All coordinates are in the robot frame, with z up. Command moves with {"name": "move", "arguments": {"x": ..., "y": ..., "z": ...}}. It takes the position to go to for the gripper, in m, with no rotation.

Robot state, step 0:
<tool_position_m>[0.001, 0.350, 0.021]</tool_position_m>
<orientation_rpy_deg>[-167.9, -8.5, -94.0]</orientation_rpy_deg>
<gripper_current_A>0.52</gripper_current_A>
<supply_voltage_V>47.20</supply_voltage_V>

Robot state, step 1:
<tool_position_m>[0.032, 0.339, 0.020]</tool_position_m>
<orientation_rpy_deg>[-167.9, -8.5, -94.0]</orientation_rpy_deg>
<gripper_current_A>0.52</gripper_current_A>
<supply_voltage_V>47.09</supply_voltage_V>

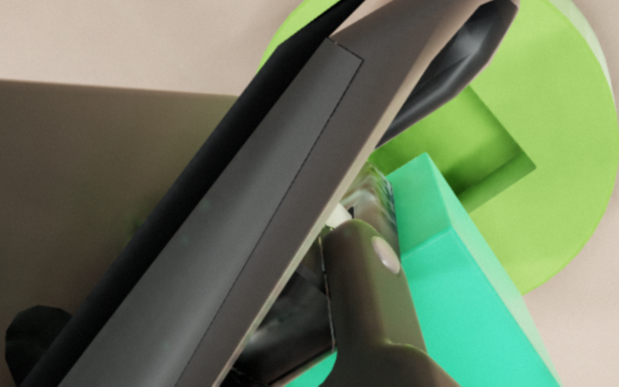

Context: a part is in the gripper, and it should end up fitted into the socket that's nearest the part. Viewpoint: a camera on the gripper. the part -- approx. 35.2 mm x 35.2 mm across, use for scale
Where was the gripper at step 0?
[0.001, 0.350, 0.021]
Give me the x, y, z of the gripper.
[0.032, 0.339, 0.020]
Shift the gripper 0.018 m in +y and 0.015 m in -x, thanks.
{"name": "move", "arguments": {"x": 0.017, "y": 0.357, "z": 0.020}}
